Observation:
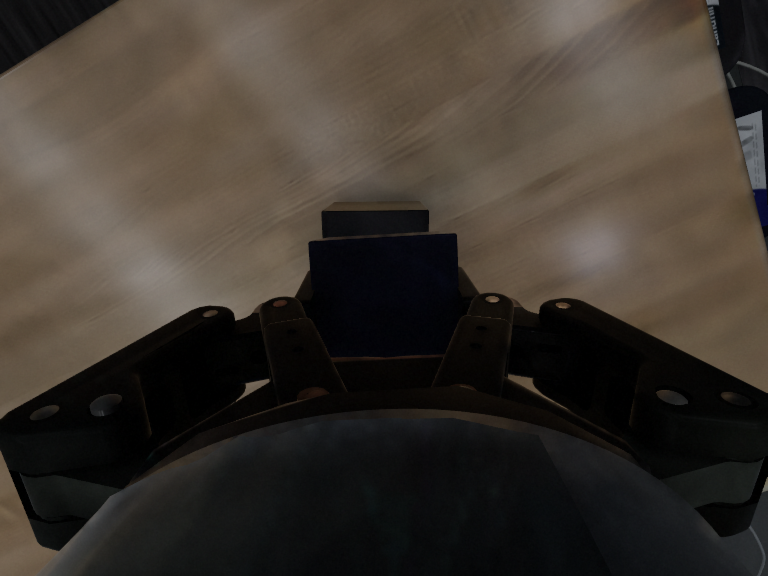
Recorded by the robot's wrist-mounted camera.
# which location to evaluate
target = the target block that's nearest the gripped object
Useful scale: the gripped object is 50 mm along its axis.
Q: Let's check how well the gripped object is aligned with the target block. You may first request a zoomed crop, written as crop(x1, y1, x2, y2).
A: crop(270, 140, 490, 360)
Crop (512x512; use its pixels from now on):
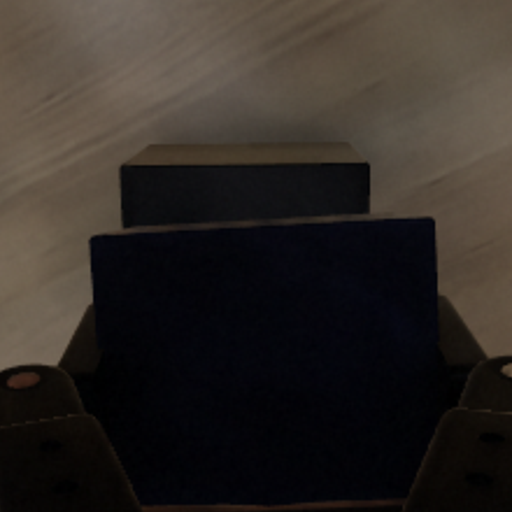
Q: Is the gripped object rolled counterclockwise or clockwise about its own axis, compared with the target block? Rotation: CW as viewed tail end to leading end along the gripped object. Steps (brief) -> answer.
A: Across its leading end, its midline runs from (143, 353) to (395, 339)
Matched to the target block, that would run from (142, 347) to (396, 344)
So it's rolled about 3° counterclockwise
Answer: counterclockwise
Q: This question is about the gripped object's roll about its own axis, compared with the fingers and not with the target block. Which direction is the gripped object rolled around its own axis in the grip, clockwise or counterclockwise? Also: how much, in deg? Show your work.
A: Across its leading end, its midline runs from (143, 353) to (395, 339)
Square in the fingers, that would run from (142, 349) to (396, 343)
So it's rolled about 2° counterclockwise
Answer: 2 degrees counterclockwise
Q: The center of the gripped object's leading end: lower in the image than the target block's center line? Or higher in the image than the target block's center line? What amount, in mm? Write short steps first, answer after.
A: Leading end at (269, 346), target block at (246, 287)
Gap along the axis ≈ 74.6 mm
Pushed straight on, it lands at (270, 268)
Its miss has a component of 18.8 px up in the image
Scale that way ≈ 3.64 px/mm
Offset = 18.8 / 3.64 = 5.2 mm
Answer: 5.2 mm higher
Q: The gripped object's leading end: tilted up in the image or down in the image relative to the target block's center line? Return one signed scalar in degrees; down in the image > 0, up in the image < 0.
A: 8
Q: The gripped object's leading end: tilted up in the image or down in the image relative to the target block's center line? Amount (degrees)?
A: 8 degrees down
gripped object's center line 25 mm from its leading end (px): (269, 368)
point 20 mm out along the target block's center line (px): (244, 304)
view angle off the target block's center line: 13 degrees
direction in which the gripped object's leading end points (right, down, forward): [0.00, -0.15, 0.99]
